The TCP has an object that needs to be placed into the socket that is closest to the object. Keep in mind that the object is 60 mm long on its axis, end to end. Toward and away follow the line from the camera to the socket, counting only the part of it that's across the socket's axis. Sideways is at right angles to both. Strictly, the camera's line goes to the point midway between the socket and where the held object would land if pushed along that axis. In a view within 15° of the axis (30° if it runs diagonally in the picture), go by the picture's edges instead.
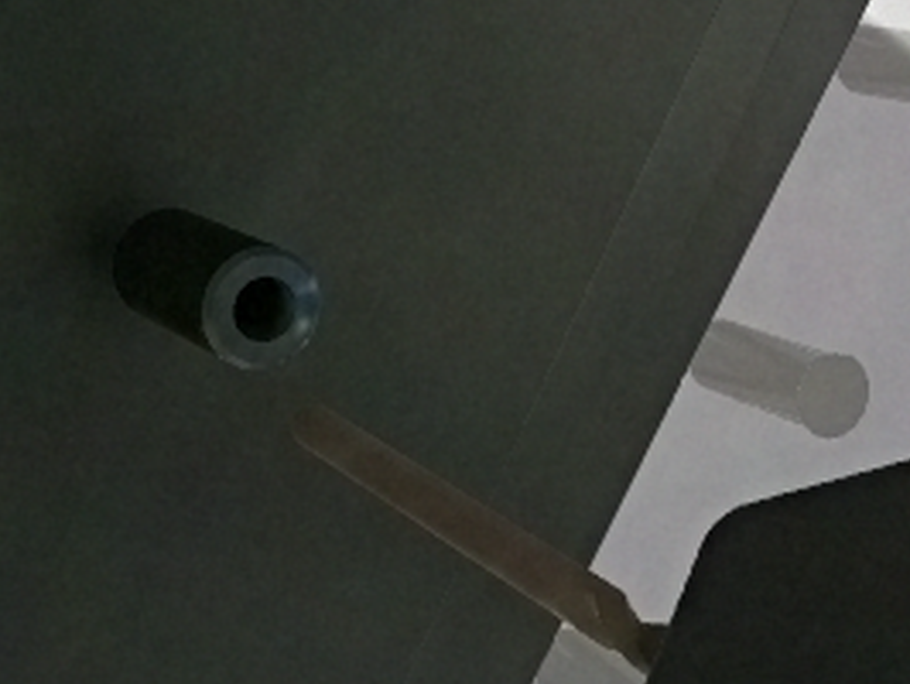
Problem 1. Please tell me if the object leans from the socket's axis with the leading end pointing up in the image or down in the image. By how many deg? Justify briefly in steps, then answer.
Leading end at (311, 424)
30 mm back along its center line: (596, 609)
If it were straight, that would be at (597, 582)
The difference has a component of 25.5 px down in the image
At about 25.09 px/mm, that's 25.5 / 25.09 = 1.0 mm
Its rear end leans asin(1.0 / 30) = 2° that way, so its leading end points up in the image
So: 2° up
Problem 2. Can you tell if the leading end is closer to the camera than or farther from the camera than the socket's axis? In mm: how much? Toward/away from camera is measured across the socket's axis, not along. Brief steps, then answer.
Leading end at (311, 424), socket at (264, 309)
Gap along the axis ≈ 1.6 mm
Pushed straight in, it lands at (298, 417)
Its miss has a component of 80.4 px farther from the camera
Scale that way ≈ 17.67 px/mm
Offset = 80.4 / 17.67 = 4.6 mm
So: 4.6 mm farther
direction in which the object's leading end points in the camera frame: [-0.51, -0.12, 0.85]
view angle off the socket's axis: 24°
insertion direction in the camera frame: [-0.51, -0.09, 0.86]
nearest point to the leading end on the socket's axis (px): (276, 315)
